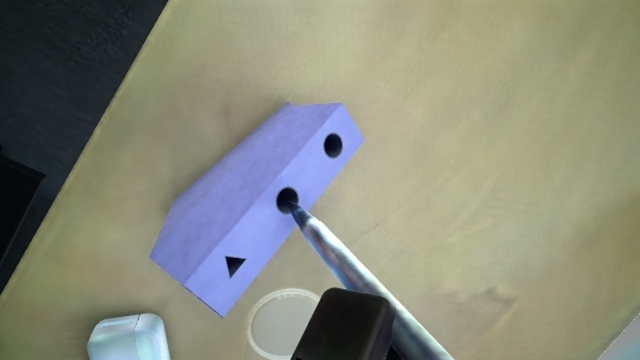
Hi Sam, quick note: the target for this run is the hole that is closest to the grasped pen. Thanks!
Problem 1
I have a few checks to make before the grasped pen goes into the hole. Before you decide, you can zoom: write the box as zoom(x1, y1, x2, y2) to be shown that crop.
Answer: zoom(260, 160, 360, 260)
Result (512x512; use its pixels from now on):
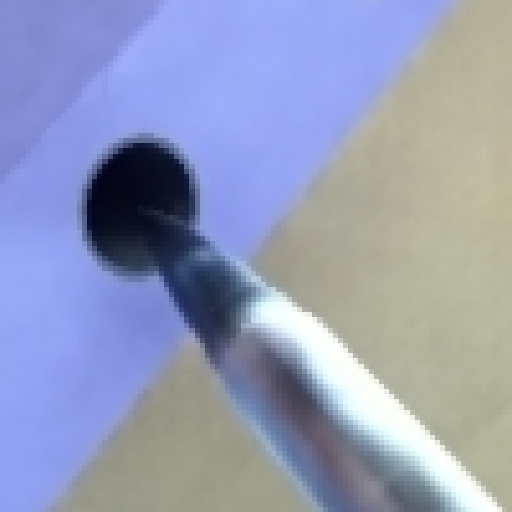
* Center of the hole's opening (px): (140, 207)
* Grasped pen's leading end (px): (142, 211)
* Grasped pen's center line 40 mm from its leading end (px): (329, 425)
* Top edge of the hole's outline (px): (157, 143)
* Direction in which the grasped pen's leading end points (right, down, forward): [-0.39, -0.32, 0.86]
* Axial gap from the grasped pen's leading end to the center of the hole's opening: 1 mm
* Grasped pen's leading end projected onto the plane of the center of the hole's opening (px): (135, 209)
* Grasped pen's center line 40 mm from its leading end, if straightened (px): (465, 293)

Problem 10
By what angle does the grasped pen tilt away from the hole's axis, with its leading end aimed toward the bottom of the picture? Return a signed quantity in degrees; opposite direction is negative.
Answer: -16

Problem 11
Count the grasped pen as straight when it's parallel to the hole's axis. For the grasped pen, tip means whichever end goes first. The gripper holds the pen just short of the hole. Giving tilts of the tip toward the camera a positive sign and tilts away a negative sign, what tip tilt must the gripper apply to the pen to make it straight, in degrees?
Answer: +11°
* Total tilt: 20 degrees
